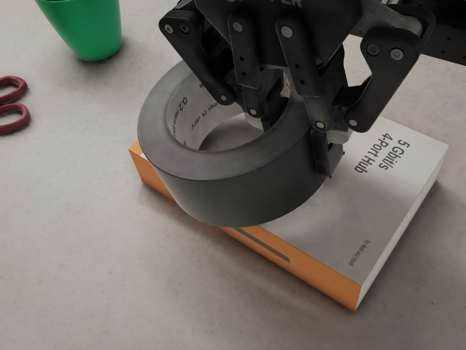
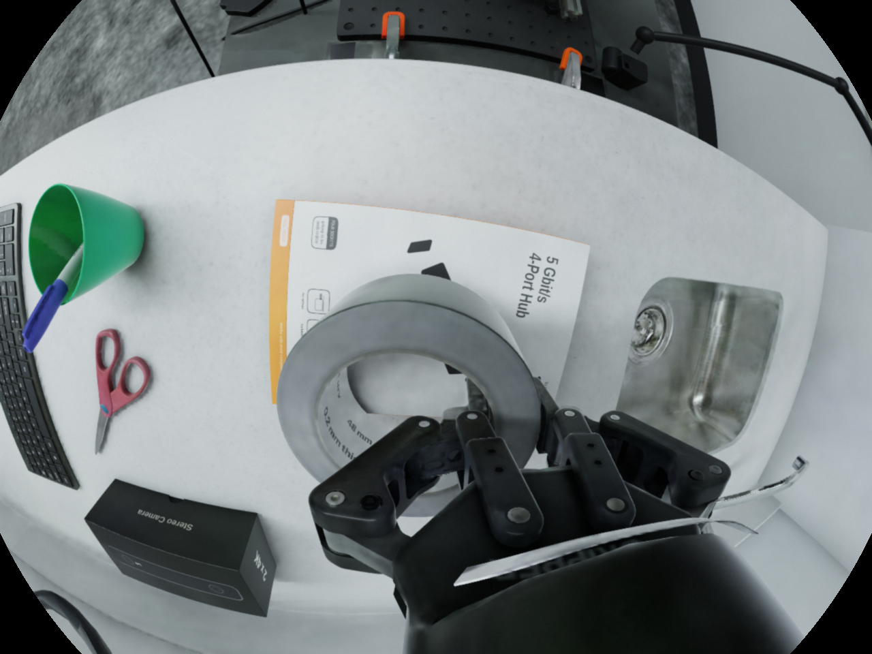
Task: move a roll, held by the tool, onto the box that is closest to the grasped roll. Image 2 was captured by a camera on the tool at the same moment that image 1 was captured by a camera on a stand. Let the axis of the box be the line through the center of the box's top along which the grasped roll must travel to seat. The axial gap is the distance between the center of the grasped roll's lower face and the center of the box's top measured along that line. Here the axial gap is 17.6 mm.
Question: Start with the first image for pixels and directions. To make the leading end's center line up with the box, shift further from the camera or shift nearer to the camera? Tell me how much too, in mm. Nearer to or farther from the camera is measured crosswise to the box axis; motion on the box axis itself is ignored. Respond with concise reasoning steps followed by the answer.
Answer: The first image: leading end at (248, 152), box at (282, 147)
The second image: leading end at (413, 378), box at (431, 323)
Let g be the gap along the axis, d the offset away from the first image's camera, and s the offset to the right in the first image
s ≈ -23.9 mm
In the first image it looks -2.7 mm out along the axis: 0.62 g + 0.78 d + 0.04 s = -2.7
In the second image it looks 22.2 mm out along the axis: 0.31 g - 0.95 d - 0.06 s = 22.2
Solving: g = 17.5 mm, d = -16.1 mm
Answer: further, 16.1 mm

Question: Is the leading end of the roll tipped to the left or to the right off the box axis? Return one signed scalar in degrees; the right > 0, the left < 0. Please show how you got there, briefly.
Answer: Leading end at (248, 152)
30 mm back along its center line: (236, 122)
If it were straight, that would be at (245, 122)
The difference has a component of 9.0 px to the left
At about 1.6 px/mm, that's 9.0 / 1.6 = 5.6 mm
Its rear end leans asin(5.6 / 30) = 11° that way, so its leading end points to the right
Answer: 11

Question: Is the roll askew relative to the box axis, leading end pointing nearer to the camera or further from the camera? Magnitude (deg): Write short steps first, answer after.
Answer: Leading end at (248, 152)
30 mm back along its center line: (236, 122)
If it were straight, that would be at (245, 122)
The difference has a component of 1.3 px further from the camera
At about 1.2 px/mm, that's 1.3 / 1.2 = 1.1 mm
Its rear end leans asin(1.1 / 30) = 2° that way, so its leading end points nearer to the camera
Answer: nearer, 2°
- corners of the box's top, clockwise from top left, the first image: (127, 149), (228, 50), (450, 144), (361, 287)
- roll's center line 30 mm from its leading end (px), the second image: (408, 409)
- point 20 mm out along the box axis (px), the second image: (437, 334)
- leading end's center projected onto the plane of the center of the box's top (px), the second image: (411, 366)
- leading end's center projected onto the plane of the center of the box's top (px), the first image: (250, 168)
